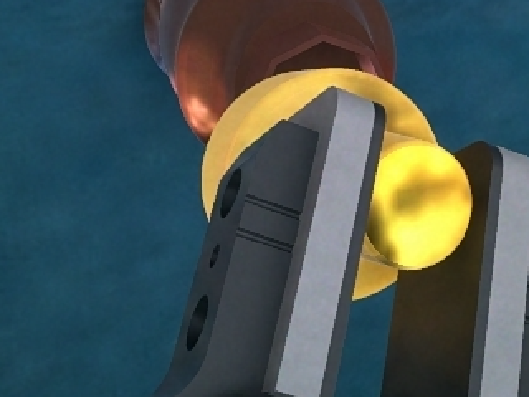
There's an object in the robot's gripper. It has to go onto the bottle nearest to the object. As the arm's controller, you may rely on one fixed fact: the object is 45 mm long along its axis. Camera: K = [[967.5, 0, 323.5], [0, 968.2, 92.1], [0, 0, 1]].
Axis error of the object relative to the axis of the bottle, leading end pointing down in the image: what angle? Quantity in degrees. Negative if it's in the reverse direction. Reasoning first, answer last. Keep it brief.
Leading end at x=303, y=177
30 mm back along its center line: x=371, y=194
If it were straight, that would be at x=351, y=248
The difference has a component of 49.2 px up in the image
At about 6.77 px/mm, that's 49.2 / 6.77 = 7.3 mm
Its tail end leans asin(7.3 / 30) = 14° that way, so its leading end points down in the image
So: 14
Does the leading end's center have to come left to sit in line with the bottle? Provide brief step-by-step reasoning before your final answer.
Leading end at x=303, y=177, bottle at x=324, y=106
Gap along the axis ≈ 35.9 mm
Pushed straight on, it lands at x=264, y=118
Its miss has a component of 60.2 px left
Scale that way ≈ 4.82 px/mm
Offset = 60.2 / 4.82 = 12.5 mm
So: no
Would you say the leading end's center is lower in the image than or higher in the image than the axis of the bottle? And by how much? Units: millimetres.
lower, 1.7 mm
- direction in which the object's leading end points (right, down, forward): [-0.33, 0.00, 0.94]
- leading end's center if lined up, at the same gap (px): x=374, y=161
